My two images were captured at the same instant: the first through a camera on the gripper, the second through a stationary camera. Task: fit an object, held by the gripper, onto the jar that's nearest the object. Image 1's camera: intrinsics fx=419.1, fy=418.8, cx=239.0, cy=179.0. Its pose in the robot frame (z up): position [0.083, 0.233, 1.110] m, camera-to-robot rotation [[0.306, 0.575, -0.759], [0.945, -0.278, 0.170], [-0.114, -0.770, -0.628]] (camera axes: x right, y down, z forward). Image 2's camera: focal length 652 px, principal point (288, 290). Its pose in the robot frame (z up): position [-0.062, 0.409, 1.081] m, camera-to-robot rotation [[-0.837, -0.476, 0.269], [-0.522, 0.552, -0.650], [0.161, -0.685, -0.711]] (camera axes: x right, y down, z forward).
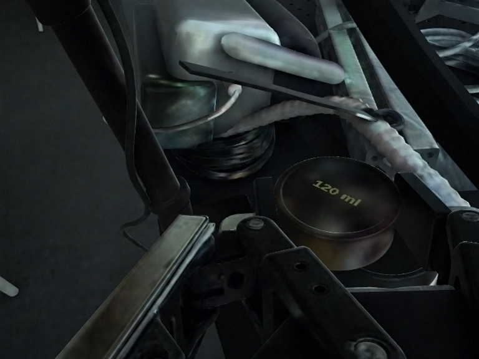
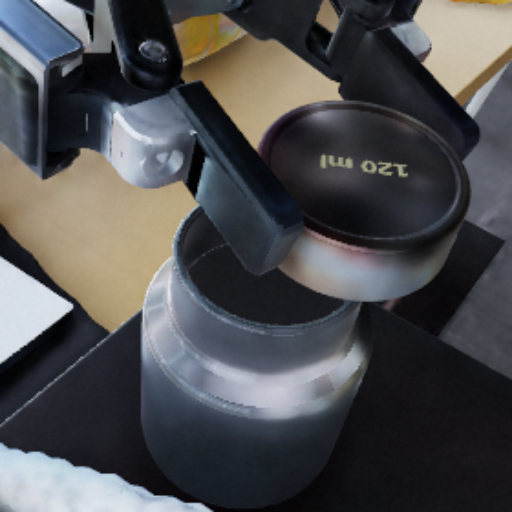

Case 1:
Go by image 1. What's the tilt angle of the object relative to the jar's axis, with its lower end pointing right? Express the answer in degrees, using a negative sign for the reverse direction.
-4.0

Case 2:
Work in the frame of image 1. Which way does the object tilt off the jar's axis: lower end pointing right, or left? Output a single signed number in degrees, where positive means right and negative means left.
-4.0

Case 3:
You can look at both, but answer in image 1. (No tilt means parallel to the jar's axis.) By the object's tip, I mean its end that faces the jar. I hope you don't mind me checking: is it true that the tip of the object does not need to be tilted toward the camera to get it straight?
Yes

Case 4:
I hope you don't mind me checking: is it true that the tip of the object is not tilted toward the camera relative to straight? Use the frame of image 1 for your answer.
No

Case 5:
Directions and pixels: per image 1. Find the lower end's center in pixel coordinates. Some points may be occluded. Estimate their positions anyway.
(332, 223)

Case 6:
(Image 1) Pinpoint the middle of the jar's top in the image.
(384, 230)

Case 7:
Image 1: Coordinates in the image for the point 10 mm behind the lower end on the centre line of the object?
(334, 205)

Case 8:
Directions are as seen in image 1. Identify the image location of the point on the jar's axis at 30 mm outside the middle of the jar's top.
(393, 172)

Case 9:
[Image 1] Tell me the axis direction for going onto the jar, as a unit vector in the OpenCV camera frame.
[0.11, 0.77, 0.63]

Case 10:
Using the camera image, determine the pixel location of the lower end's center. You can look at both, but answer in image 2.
(349, 220)

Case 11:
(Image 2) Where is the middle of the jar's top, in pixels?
(273, 250)

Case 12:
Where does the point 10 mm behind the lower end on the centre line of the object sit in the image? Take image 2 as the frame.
(358, 188)

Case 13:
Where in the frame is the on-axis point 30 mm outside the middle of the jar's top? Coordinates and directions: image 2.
(296, 136)

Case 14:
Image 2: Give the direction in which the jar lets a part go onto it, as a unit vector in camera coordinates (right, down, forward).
[-0.16, 0.68, 0.71]

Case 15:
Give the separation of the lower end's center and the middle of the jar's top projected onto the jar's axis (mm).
2.9

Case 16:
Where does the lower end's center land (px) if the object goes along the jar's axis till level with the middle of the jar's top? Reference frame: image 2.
(347, 229)

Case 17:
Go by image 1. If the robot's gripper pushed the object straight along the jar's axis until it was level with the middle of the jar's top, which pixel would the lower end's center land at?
(331, 228)
